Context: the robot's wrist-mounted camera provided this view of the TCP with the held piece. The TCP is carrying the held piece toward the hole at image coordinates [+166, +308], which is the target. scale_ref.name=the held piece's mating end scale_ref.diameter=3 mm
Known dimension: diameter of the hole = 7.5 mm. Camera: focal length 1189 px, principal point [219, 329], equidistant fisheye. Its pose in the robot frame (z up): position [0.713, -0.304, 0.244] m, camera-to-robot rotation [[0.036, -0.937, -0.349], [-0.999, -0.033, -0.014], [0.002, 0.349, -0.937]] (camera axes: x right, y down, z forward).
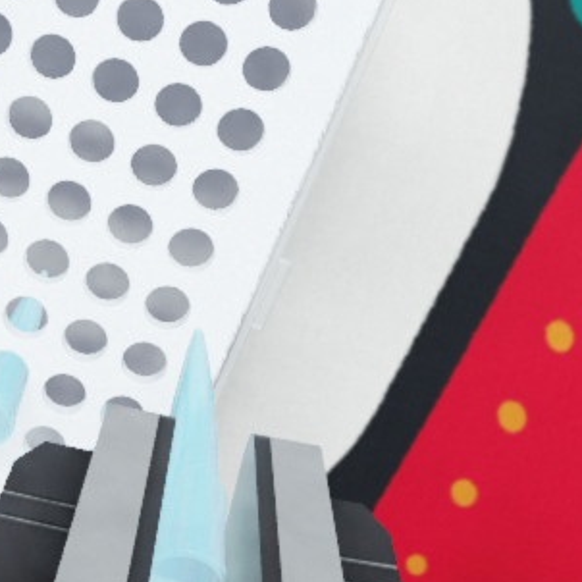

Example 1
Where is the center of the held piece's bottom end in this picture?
[198, 332]
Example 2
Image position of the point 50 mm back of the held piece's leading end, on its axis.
[188, 489]
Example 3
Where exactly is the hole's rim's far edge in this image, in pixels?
[165, 330]
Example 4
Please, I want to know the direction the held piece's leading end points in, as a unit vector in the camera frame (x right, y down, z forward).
[0.01, -0.35, 0.94]
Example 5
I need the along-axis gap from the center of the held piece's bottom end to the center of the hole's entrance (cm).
1.60 cm
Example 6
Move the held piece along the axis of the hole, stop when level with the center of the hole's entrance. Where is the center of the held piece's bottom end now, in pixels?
[199, 298]
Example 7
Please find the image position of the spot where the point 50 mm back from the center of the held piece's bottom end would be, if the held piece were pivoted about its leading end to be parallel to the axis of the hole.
[192, 490]
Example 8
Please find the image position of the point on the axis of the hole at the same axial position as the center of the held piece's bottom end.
[162, 343]
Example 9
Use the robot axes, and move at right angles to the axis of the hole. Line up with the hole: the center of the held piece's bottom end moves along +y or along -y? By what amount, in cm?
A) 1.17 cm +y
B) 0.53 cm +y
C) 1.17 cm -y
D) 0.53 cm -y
B
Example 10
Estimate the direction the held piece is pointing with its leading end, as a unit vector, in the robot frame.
[0.00, -0.01, -1.00]
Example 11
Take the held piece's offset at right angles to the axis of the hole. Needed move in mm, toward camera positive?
-2.2 mm
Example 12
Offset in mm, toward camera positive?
2.2 mm
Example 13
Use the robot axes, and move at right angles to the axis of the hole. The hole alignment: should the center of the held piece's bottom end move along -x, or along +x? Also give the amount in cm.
-x, 0.19 cm
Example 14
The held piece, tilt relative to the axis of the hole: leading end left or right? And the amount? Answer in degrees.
right, 1°
